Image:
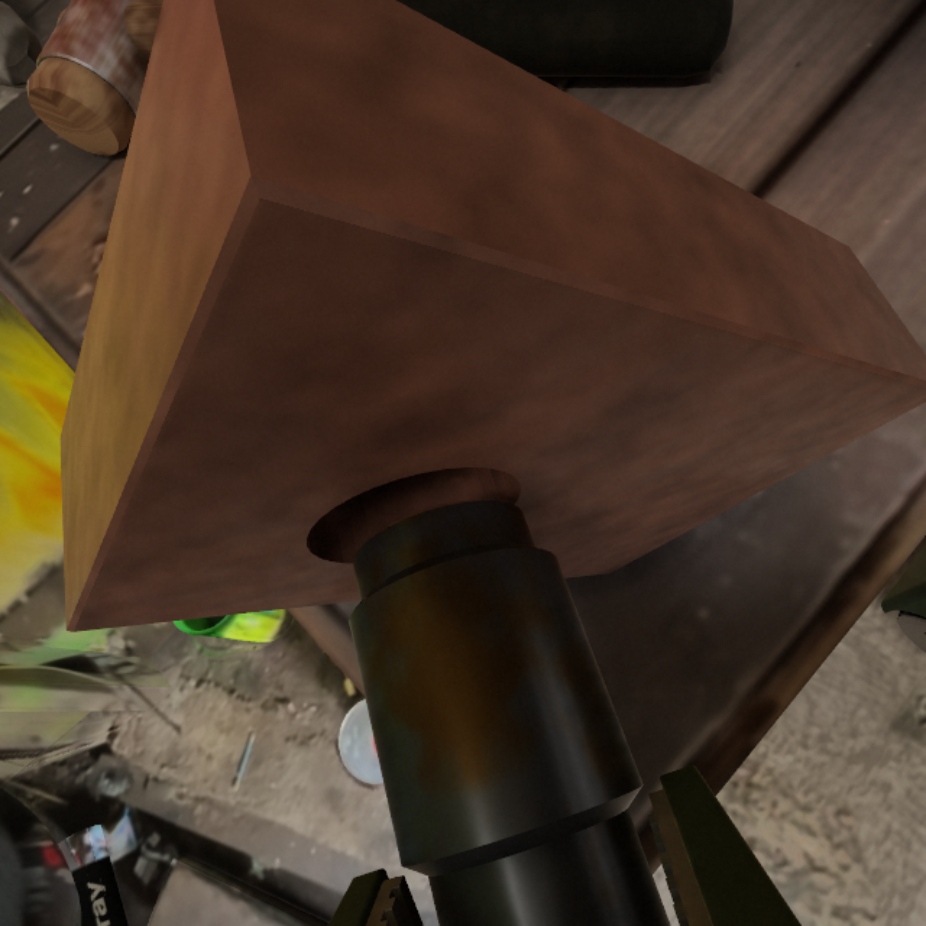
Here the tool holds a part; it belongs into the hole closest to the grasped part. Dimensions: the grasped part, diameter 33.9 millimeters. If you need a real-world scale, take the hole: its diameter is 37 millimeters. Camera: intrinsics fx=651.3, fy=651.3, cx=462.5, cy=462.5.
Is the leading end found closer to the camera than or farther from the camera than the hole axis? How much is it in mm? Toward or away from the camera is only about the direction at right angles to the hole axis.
closer, 1.7 mm
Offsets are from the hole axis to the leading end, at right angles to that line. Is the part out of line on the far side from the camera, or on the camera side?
On the camera side, 1.7 mm.
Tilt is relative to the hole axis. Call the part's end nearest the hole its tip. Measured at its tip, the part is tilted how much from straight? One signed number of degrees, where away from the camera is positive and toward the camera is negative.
+2°
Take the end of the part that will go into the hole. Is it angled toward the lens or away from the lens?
Away from the lens
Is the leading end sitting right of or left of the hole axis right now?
right
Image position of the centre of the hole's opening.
(416, 520)
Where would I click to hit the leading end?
(437, 532)
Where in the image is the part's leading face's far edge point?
(443, 558)
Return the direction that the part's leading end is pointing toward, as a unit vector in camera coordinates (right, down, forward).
[-0.29, -0.85, 0.44]
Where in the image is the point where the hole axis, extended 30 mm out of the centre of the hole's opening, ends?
(466, 700)
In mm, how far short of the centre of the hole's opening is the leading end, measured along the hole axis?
3.6 mm
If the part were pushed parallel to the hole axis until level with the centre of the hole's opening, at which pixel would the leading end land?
(431, 512)
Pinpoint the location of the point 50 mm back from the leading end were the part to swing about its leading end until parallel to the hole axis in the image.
(535, 872)
